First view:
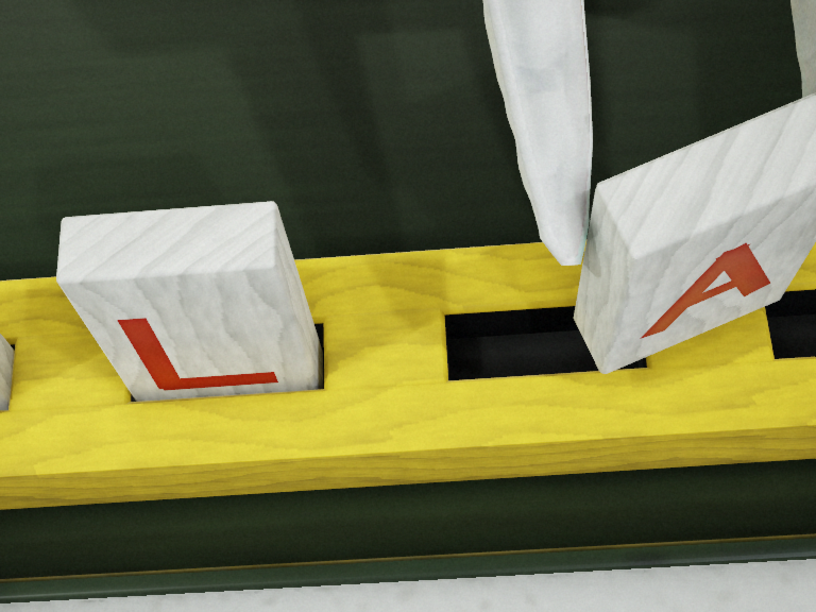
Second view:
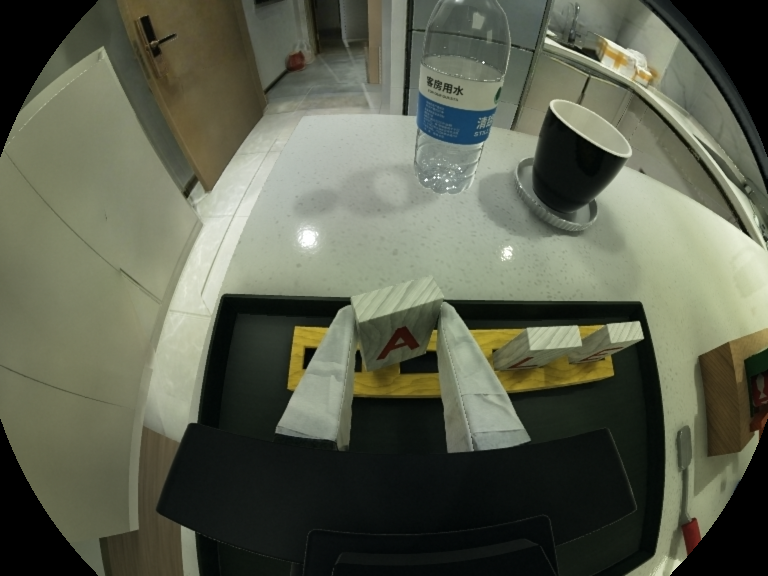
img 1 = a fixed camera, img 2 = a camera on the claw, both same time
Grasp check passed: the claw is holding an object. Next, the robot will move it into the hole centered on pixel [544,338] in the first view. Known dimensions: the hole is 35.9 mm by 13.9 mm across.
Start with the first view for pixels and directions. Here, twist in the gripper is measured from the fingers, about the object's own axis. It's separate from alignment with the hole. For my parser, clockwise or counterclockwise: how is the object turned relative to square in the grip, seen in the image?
counterclockwise
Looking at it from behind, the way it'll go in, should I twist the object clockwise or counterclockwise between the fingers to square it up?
clockwise
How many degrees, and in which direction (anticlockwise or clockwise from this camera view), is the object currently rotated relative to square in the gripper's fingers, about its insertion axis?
20°, anticlockwise
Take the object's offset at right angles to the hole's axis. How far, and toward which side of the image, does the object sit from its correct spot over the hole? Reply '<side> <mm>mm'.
right 22.0mm
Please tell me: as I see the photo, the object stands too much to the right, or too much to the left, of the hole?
Too much to the right
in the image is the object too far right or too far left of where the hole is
too far right
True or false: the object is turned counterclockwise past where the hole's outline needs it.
True
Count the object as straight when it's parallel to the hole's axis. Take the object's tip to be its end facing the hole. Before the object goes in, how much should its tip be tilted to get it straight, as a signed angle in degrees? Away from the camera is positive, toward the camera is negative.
-8°
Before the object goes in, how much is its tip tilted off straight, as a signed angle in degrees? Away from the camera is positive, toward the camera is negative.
+8°
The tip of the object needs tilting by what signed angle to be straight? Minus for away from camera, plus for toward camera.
+8°
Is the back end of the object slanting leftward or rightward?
It slants rightward.
